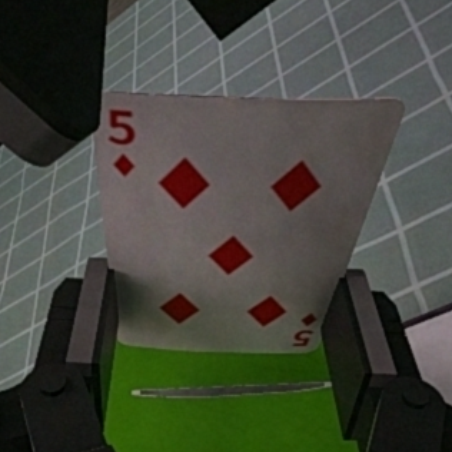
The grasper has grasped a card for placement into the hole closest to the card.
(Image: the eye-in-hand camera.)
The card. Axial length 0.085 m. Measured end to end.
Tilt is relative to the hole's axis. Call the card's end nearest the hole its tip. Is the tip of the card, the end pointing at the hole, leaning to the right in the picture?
No
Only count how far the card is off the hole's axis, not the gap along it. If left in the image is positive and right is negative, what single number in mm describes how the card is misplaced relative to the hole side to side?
+4 mm
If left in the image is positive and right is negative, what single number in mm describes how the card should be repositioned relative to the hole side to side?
-4 mm
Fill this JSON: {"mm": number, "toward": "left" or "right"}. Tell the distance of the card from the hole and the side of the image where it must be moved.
{"mm": 4, "toward": "right"}
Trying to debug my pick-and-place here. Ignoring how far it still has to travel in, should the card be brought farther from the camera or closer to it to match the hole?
Farther
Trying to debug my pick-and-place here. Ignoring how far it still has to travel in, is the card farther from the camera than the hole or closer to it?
Closer
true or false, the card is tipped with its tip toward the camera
false
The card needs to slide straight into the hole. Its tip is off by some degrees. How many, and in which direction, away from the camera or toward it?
15 degrees, away from the camera.
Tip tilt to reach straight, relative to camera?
15° toward the camera.
